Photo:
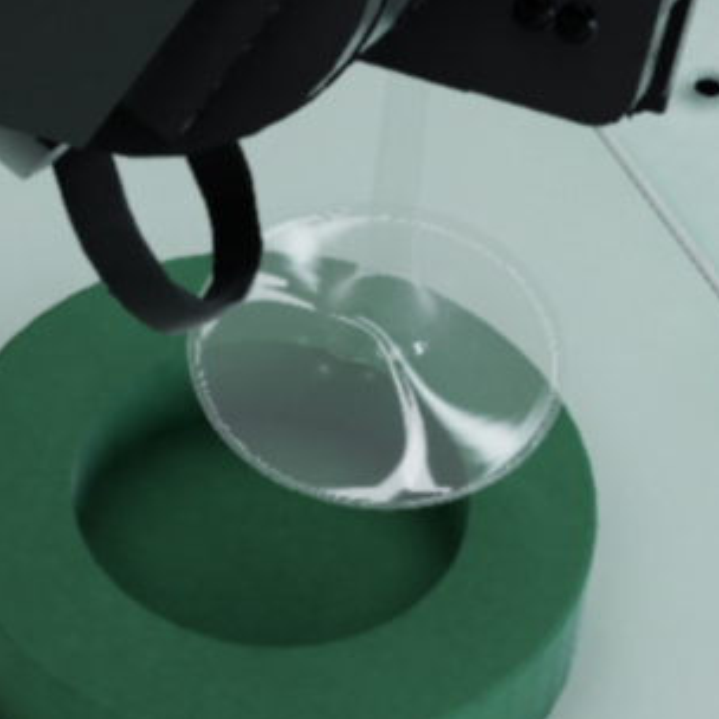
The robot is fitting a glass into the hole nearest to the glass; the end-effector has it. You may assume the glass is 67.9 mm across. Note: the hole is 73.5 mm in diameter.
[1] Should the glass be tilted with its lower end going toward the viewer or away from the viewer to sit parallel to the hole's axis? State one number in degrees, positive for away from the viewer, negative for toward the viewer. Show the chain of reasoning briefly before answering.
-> If it were straight, the glass would be seen about 42° from end-on
It's seen about 38° from end-on
Its rear end leans 42 - 38 = 4° toward the viewer, so its lower end points away from the viewer
=> -4
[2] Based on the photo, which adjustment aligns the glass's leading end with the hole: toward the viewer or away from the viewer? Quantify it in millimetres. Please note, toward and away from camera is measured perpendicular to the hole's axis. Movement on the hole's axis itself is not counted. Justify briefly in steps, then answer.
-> Lower end at [377, 358], hole at [271, 490]
Gap along the axis ≈ 37.0 mm
Pushed straight in, it lands at [362, 491]
Its miss has a component of 8.5 px away from the viewer
Scale that way ≈ 4.15 px/mm
Offset = 8.5 / 4.15 = 2.0 mm
=> toward, 2.0 mm
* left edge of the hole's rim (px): [72, 469]
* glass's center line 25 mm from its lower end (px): [388, 270]
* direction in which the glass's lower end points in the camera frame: [-0.07, 0.59, 0.80]
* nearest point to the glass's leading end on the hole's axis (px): [283, 357]
